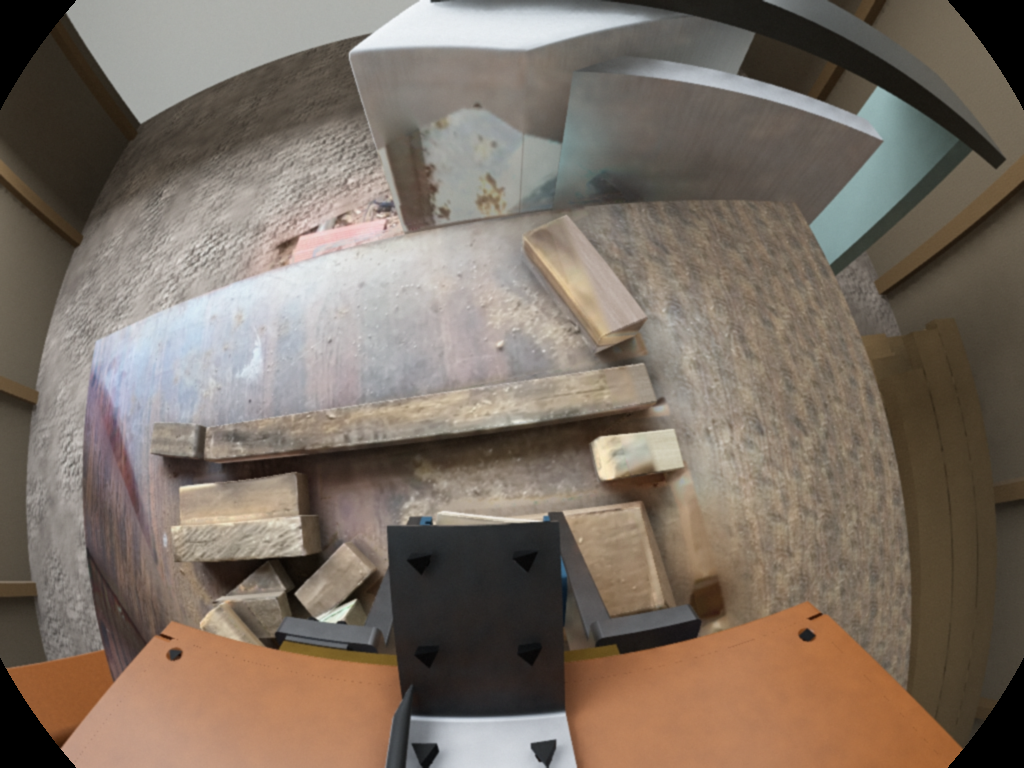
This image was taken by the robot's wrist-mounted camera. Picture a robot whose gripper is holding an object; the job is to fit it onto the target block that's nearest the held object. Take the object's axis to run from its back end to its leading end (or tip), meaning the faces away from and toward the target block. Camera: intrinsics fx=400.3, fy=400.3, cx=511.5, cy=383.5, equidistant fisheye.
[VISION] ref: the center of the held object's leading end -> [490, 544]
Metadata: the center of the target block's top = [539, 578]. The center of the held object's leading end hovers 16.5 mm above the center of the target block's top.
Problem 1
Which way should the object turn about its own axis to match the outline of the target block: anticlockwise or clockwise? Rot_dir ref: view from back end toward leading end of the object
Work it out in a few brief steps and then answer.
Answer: Across its leading end, its midline runs from [439, 538] to [541, 548]
Matched to the target block, that would run from [439, 547] to [541, 539]
So it's rolled about 11° clockwise
Answer: Anticlockwise
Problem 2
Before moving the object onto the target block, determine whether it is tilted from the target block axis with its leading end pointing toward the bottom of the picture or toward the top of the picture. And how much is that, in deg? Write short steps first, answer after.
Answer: Leading end at [490, 544]
10 mm back along its center line: [489, 547]
If it were straight, that would be at [489, 546]
The difference has a component of 0.3 px toward the bottom of the picture
At about 2.42 px/mm, that's 0.3 / 2.42 = 0.1 mm
Its back end leans asin(0.1 / 10) = 1° that way, so its leading end points toward the top of the picture
Answer: Up, 1 degree
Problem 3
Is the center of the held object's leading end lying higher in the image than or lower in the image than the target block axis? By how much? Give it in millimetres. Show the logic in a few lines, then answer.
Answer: Leading end at [490, 544], target block at [539, 578]
Gap along the axis ≈ 16.5 mm
Pushed straight on, it lands at [491, 540]
Its miss has a component of 38.1 px toward the top of the picture
Scale that way ≈ 2.06 px/mm
Offset = 38.1 / 2.06 = 18.5 mm
Answer: Higher, 18.5 mm
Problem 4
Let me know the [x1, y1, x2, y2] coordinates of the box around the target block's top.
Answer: [408, 507, 666, 641]
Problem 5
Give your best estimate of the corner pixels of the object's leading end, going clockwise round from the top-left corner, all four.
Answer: [442, 510], [543, 520], [538, 575], [436, 565]
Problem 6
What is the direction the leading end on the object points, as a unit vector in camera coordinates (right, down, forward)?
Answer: [-0.03, 0.28, 0.96]
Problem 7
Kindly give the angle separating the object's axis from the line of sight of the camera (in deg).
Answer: 7 degrees
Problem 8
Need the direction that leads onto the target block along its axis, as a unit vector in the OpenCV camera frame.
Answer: [-0.02, 0.29, 0.96]
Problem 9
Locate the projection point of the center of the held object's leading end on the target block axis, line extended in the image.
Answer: [542, 585]
